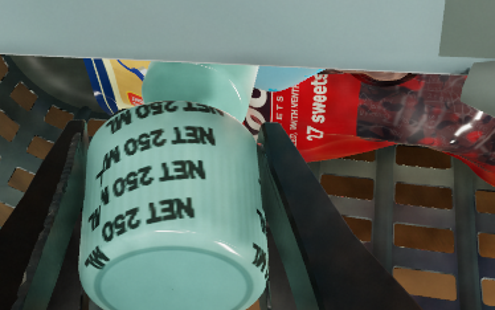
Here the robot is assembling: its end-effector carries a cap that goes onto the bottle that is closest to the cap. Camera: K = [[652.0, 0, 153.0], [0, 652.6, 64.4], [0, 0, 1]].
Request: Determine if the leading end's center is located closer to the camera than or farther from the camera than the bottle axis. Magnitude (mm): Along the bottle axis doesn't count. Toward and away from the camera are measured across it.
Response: Closer, 5 mm
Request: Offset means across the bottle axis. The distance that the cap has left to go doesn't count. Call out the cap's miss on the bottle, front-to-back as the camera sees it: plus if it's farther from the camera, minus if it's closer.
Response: -5 mm
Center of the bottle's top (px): x=192, y=104
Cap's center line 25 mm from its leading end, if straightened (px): x=137, y=266
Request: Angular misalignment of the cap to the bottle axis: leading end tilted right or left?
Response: Left
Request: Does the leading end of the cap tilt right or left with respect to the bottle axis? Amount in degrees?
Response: Left, 14°
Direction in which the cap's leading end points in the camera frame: [0.02, -0.68, 0.73]
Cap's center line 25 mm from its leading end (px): x=173, y=271
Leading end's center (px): x=173, y=154
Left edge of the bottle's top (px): x=140, y=87
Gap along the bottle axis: 19 mm
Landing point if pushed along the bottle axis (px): x=194, y=89
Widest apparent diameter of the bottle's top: 109 px
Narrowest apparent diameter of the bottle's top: 74 px
